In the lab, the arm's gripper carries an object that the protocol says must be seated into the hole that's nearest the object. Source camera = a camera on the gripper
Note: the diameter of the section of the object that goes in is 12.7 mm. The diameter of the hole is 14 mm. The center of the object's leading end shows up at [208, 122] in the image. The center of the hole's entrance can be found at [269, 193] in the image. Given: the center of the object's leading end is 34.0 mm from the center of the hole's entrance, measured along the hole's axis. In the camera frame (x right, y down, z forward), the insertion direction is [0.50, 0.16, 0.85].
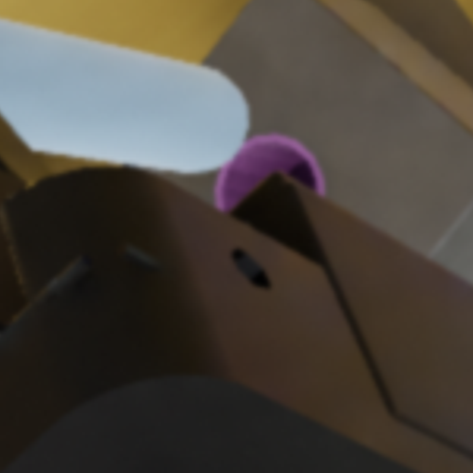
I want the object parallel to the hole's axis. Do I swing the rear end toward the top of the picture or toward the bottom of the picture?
Up

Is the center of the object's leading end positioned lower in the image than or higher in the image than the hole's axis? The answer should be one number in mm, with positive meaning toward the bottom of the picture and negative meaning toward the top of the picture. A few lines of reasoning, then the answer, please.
Leading end at [208, 122], hole at [269, 193]
Gap along the axis ≈ 34.0 mm
Pushed straight in, it lands at [320, 150]
Its miss has a component of 53.7 px toward the top of the picture
Scale that way ≈ 7.48 px/mm
Offset = 53.7 / 7.48 = 7.2 mm
=> -7.2

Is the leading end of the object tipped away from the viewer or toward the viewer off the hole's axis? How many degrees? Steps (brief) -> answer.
If it were straight, the object would be seen about 27° from end-on
It's seen about 30° from end-on
Its rear end leans 30 - 27 = 3° away from the viewer, so its leading end points toward the viewer
=> Toward, 3°

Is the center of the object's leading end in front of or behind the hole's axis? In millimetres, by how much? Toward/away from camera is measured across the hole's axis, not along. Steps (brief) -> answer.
Leading end at [208, 122], hole at [269, 193]
Gap along the axis ≈ 34.0 mm
Pushed straight in, it lands at [320, 150]
Its miss has a component of 41.1 px toward the viewer
Scale that way ≈ 6.86 px/mm
Offset = 41.1 / 6.86 = 6.0 mm
=> In front, 6.0 mm
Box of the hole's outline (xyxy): [221, 141, 317, 246]
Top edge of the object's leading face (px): [219, 72]
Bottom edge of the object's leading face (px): [198, 171]
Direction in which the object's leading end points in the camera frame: [0.56, 0.14, 0.82]
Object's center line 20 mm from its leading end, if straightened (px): [130, 102]
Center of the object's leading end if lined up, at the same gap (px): [152, 170]
